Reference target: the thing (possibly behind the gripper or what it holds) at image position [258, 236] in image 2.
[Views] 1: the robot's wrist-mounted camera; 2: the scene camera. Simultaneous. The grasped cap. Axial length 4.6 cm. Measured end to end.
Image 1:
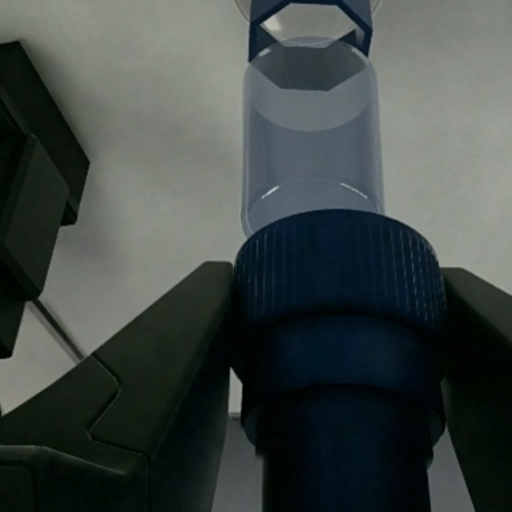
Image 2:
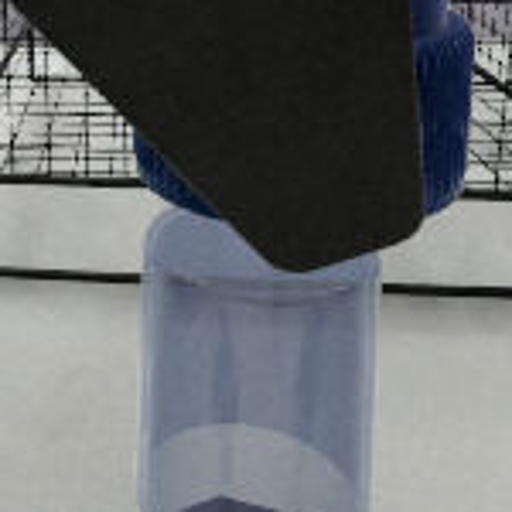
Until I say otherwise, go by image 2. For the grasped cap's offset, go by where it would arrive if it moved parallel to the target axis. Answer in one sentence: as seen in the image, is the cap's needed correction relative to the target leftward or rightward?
Its needed correction is leftward.
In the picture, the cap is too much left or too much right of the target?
Too much right
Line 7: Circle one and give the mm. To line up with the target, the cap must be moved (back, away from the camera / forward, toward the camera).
Forward, toward the camera, 3 mm
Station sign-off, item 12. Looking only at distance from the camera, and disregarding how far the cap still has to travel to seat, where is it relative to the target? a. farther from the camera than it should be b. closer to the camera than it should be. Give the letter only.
a
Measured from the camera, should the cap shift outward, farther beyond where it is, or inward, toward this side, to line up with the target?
Inward
